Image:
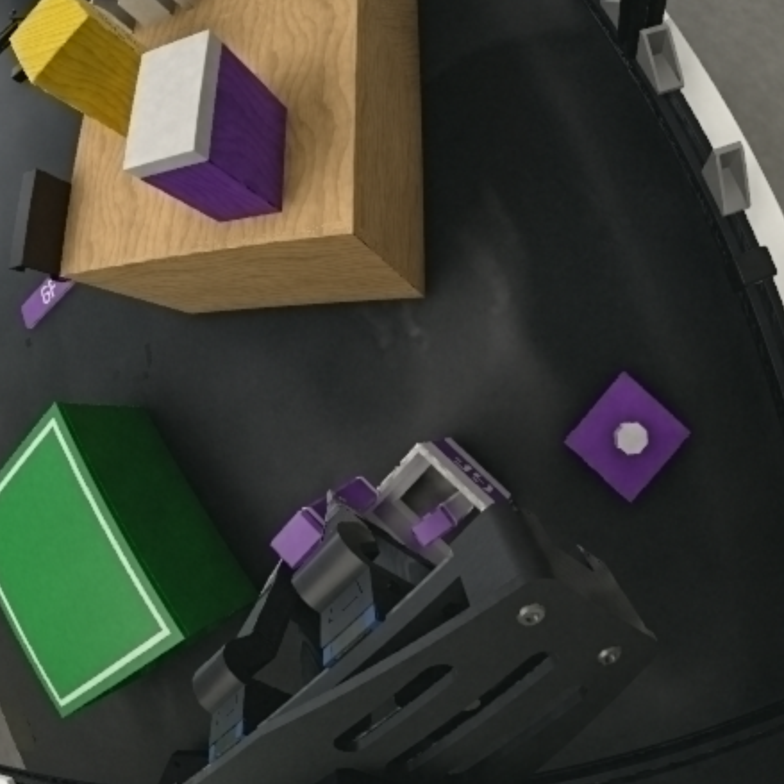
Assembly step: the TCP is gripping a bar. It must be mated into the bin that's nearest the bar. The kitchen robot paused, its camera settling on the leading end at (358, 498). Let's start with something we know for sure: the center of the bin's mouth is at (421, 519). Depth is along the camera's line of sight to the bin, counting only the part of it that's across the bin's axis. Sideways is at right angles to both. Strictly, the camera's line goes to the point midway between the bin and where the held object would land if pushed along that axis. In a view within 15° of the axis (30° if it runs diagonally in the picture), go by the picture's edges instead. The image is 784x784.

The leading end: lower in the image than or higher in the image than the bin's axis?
Higher
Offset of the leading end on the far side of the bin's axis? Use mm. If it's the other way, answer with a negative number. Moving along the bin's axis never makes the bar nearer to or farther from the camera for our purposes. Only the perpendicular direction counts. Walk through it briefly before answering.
Leading end at (358, 498), bin at (421, 519)
Gap along the axis ≈ 14.3 mm
Pushed straight in, it lands at (369, 494)
Its miss has a component of 34.2 px further from the camera
Scale that way ≈ 2.08 px/mm
Offset = 34.2 / 2.08 = 16.4 mm
=> +16.4
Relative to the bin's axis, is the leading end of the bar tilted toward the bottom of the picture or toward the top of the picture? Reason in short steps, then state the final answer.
Leading end at (358, 498)
50 mm back along its center line: (312, 530)
If it were straight, that would be at (312, 516)
The difference has a component of 12.0 px toward the bottom of the picture
At about 2.76 px/mm, that's 12.0 / 2.76 = 4.3 mm
Its rear end leans asin(4.3 / 50) = 5° that way, so its leading end points toward the top of the picture
=> Up
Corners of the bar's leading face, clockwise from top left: (362, 473), (383, 493), (355, 524), (334, 503)
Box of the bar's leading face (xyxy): [334, 473, 383, 524]
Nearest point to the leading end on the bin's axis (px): (413, 525)
